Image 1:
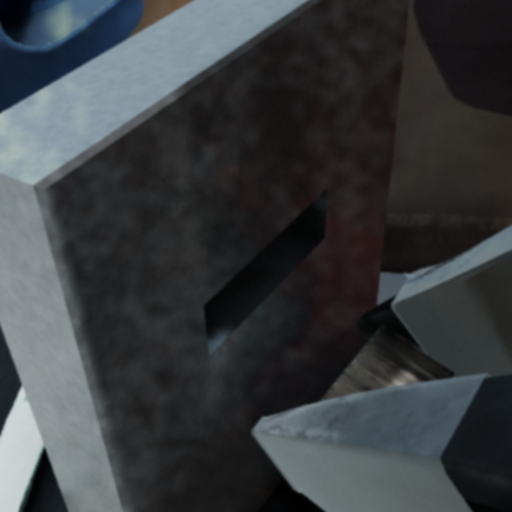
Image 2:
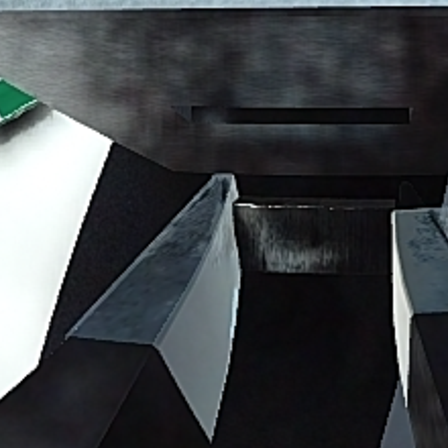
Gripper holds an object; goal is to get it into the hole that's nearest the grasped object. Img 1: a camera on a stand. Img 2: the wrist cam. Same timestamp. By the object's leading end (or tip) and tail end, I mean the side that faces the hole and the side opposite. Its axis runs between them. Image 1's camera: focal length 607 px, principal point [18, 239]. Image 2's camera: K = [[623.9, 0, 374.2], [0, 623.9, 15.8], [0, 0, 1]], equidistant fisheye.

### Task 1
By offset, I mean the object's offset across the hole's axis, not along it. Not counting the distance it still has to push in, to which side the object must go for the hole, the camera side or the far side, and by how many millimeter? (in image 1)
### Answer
To the camera side, 15.9 mm.

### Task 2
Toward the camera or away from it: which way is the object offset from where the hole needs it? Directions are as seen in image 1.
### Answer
Away

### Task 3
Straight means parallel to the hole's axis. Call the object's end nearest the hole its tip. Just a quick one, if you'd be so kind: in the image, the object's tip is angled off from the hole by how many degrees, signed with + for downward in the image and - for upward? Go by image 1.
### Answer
-13°

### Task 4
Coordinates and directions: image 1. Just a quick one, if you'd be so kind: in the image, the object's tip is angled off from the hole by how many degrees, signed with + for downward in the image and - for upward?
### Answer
-13°

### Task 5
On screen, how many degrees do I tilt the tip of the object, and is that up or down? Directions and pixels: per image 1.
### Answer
13°, down

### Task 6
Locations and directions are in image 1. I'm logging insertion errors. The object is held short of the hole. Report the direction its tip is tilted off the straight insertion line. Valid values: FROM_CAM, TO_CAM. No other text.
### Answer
TO_CAM

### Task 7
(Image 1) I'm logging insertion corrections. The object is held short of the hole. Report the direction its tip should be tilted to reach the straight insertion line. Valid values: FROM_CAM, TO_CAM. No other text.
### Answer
FROM_CAM

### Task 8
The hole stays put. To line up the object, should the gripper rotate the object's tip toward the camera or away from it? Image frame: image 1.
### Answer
Rotate the tip 15° away from the camera.

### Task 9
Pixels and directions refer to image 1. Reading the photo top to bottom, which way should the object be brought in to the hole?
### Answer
Toward the top
